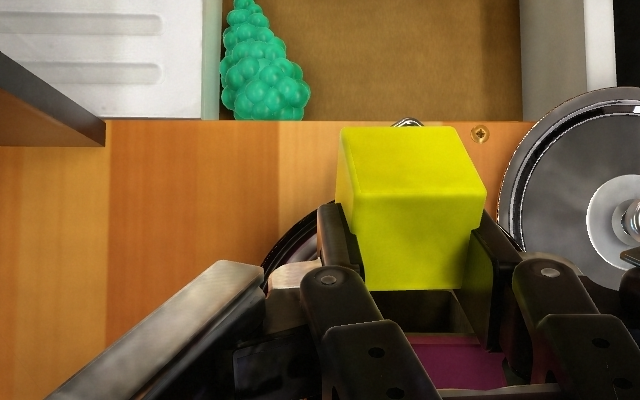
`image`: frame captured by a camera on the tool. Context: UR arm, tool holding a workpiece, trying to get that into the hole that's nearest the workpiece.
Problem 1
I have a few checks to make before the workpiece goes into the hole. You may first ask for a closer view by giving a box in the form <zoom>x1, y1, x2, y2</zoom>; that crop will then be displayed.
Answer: <zoom>240, 90, 550, 400</zoom>
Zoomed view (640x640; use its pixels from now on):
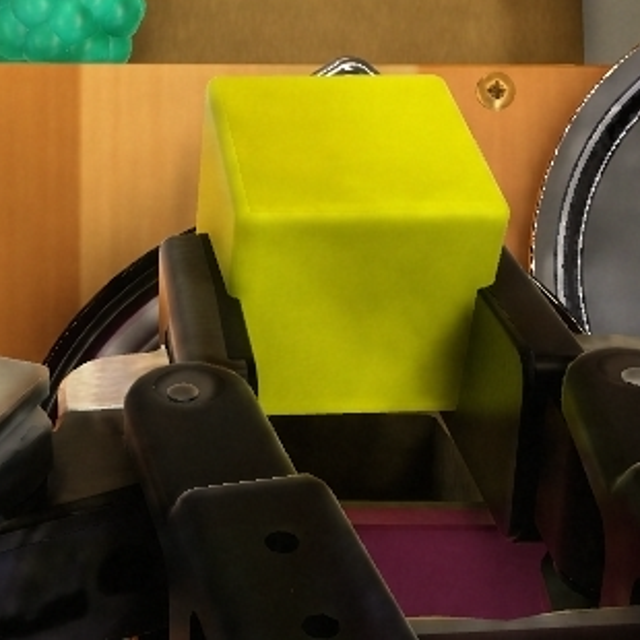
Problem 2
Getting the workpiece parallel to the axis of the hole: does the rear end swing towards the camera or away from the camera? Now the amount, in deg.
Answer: away, 24°
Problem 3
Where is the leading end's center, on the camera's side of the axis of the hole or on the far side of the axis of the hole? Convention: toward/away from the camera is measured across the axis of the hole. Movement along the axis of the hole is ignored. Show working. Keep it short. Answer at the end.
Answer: Leading end at [321, 336], hole at [340, 453]
Gap along the axis ≈ 17.4 mm
Pushed straight in, it lands at [315, 470]
Its miss has a component of 18.7 px towards the camera
Scale that way ≈ 2.76 px/mm
Offset = 18.7 / 2.76 = 6.8 mm
Answer: camera's side
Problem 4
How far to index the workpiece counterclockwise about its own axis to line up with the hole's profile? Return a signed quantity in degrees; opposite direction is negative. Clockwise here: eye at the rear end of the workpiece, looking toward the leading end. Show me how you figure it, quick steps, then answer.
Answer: Across its leading end, its midline runs from [204, 339] to [436, 334]
Matched to the hole, that would run from [203, 333] to [438, 339]
So it's rolled about 4° counterclockwise
Answer: -4
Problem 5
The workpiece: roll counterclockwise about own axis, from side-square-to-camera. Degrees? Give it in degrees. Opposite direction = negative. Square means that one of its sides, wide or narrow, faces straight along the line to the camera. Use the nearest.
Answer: 16
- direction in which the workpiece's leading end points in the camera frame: [-0.05, 0.81, 0.58]
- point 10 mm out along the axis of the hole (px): [343, 379]
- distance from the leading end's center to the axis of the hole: 7.4 mm
